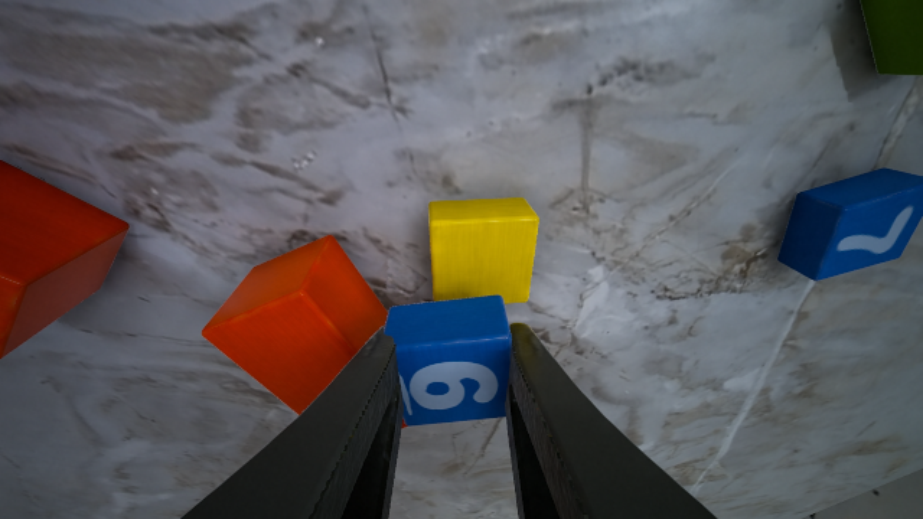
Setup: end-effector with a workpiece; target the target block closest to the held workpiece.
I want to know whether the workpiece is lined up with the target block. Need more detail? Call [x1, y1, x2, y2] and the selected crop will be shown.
[300, 160, 620, 480]
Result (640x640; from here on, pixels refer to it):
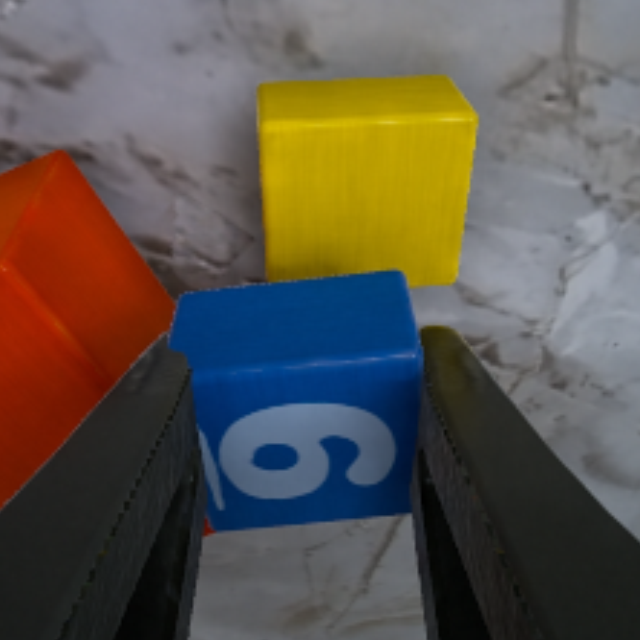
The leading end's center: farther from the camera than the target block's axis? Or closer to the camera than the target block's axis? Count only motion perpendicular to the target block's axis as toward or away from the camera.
farther
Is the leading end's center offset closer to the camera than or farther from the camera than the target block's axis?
farther
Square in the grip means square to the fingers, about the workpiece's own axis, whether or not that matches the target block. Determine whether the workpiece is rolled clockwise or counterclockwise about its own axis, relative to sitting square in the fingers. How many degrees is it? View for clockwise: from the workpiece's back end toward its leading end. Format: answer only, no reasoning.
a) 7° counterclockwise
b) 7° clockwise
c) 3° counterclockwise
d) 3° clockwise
a
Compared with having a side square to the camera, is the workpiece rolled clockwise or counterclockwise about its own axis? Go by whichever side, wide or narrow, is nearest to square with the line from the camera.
counterclockwise
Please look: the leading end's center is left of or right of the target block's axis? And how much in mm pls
12.1 mm left
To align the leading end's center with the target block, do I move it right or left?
right
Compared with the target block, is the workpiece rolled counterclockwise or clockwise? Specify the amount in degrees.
7° counterclockwise
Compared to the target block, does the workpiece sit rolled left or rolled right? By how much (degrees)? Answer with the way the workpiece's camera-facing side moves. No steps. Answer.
7° left
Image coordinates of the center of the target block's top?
(368, 214)
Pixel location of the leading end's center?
(305, 358)
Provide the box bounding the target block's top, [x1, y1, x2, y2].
[257, 114, 482, 300]
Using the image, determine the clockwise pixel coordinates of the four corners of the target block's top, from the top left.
(257, 125), (482, 114), (458, 286), (268, 300)
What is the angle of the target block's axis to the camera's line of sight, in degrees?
34
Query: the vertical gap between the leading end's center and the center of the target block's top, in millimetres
11.9
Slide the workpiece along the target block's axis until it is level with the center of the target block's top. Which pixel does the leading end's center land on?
(298, 299)
